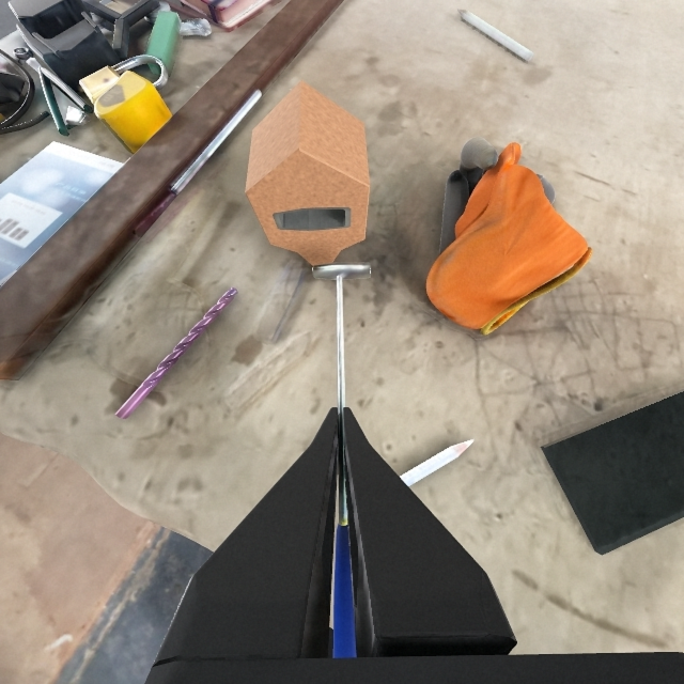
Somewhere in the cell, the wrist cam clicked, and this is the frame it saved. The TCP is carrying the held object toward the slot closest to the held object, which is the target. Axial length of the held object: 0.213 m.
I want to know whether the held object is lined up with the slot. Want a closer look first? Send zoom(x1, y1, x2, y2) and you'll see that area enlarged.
zoom(260, 200, 520, 460)
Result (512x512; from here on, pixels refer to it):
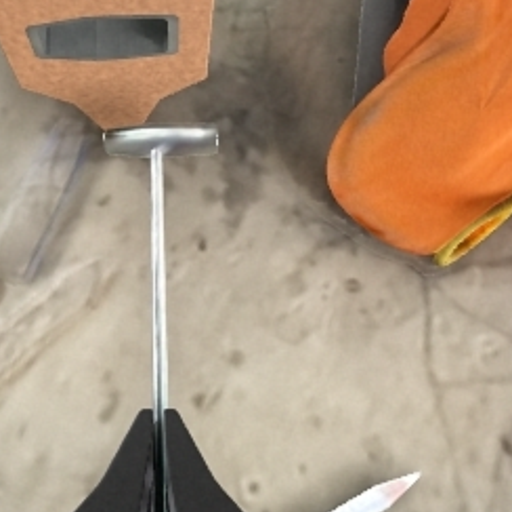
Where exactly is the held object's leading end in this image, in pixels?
(161, 127)
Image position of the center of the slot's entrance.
(104, 39)
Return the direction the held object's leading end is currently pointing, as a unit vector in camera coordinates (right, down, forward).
[-0.02, -0.92, 0.38]
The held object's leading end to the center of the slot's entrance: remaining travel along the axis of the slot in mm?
24.0 mm
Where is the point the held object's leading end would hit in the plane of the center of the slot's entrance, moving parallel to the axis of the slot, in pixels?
(158, 69)
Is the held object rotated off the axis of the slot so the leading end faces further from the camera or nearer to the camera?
Further
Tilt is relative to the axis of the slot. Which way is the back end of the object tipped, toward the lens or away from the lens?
Toward the lens
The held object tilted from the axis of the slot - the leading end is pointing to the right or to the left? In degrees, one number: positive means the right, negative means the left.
1
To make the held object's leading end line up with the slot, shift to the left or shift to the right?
Left
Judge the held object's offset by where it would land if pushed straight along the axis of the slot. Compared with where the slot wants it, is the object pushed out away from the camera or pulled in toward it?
Pushed out
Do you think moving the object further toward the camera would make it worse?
No
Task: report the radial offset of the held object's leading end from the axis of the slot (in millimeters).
22.4
